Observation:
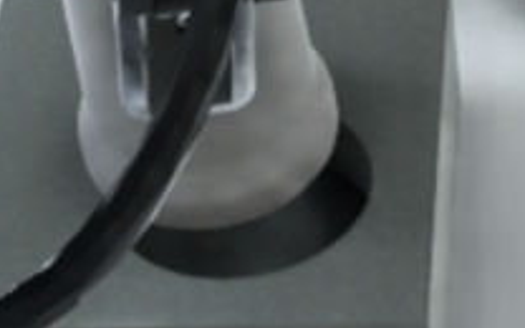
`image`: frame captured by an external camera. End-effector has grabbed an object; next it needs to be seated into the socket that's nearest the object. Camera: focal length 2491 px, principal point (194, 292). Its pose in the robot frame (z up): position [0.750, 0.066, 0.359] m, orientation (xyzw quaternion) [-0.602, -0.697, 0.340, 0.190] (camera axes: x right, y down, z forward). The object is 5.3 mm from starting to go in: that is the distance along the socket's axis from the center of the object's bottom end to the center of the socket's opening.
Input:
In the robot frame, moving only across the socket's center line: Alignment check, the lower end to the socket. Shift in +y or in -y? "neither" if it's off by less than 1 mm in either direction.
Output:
+y

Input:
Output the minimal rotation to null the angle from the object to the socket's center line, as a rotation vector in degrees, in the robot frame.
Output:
[0, -6, 0]

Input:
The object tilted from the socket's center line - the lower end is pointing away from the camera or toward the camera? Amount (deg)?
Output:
5.8 deg away

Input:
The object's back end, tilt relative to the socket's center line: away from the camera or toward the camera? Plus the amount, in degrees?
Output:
5.8 deg toward

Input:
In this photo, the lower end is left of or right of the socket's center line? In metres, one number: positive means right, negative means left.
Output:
-0.003

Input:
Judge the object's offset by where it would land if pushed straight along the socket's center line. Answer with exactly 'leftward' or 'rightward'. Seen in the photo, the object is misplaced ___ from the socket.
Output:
leftward

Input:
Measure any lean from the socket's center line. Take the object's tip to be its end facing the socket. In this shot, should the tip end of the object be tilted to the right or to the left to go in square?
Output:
It should be tilted to the left.

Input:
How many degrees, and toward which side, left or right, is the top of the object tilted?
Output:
1.6 degrees, left

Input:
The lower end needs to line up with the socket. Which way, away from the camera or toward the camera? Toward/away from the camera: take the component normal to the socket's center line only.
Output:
toward

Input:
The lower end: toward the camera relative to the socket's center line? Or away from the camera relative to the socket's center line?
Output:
away

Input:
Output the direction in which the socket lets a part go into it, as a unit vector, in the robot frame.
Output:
[0.00, 0.00, -1.00]
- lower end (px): (211, 135)
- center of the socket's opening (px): (239, 185)
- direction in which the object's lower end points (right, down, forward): [0.16, 0.62, 0.76]
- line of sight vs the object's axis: 43.5 deg
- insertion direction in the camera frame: [0.14, 0.70, 0.70]
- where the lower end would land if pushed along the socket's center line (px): (215, 157)
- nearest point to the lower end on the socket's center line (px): (235, 163)
